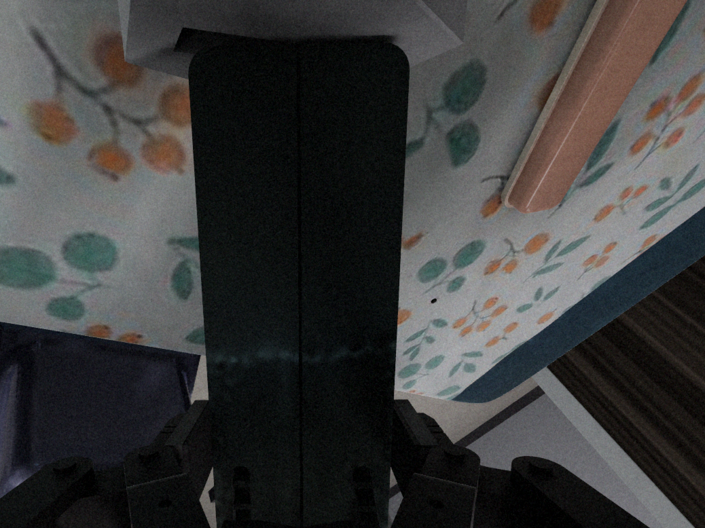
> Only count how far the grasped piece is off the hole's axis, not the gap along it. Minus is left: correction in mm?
-3.7 mm

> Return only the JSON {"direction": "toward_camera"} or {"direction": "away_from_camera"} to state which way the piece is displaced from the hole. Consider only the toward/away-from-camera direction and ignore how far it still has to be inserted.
{"direction": "toward_camera"}

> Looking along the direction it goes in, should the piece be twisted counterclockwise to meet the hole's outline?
No.

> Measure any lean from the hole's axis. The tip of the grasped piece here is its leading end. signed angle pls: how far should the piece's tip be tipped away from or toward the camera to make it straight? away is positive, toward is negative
-4°

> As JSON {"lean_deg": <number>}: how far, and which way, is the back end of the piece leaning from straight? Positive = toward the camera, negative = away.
{"lean_deg": 4}
